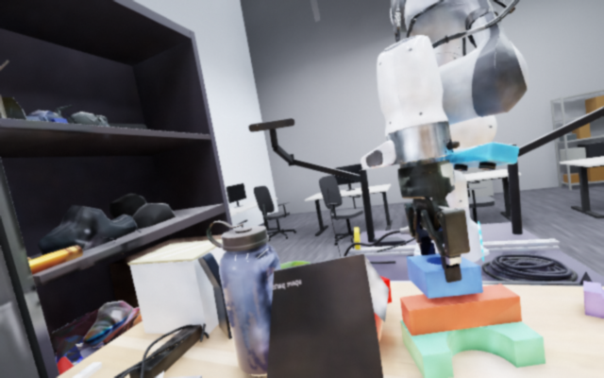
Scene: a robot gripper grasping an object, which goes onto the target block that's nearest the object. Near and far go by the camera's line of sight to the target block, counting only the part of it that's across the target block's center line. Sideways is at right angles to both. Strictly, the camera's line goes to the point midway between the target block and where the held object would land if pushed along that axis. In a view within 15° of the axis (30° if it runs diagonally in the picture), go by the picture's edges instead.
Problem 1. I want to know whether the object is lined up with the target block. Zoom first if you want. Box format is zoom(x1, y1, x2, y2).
zoom(350, 148, 580, 378)
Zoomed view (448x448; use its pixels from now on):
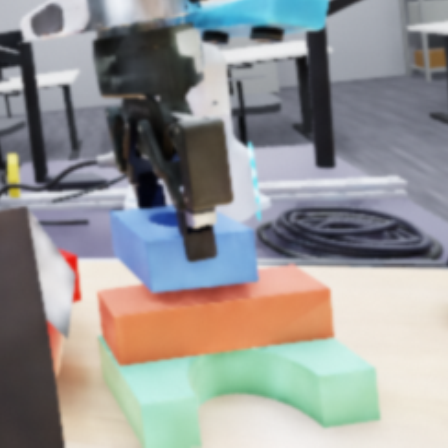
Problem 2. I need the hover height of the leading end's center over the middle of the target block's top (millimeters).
5
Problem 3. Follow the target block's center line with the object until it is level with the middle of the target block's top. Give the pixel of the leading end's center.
(180, 273)
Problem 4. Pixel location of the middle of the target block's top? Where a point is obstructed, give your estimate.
(206, 288)
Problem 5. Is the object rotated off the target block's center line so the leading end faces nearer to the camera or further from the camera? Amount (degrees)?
5° nearer
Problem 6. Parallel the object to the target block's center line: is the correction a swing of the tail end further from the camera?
no
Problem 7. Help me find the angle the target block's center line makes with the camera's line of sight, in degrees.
62
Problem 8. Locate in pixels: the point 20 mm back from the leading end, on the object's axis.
(177, 241)
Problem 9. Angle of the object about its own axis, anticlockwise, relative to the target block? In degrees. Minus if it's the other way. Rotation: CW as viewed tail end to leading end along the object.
0
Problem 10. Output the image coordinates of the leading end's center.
(179, 267)
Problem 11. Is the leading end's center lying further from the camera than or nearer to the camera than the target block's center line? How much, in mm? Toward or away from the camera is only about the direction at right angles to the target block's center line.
Hard to tell from this view: probably between 15 mm further and 26 mm further. I'd look again from closer, or from another side.
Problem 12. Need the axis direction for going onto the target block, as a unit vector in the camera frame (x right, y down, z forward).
[0.16, 0.98, 0.10]
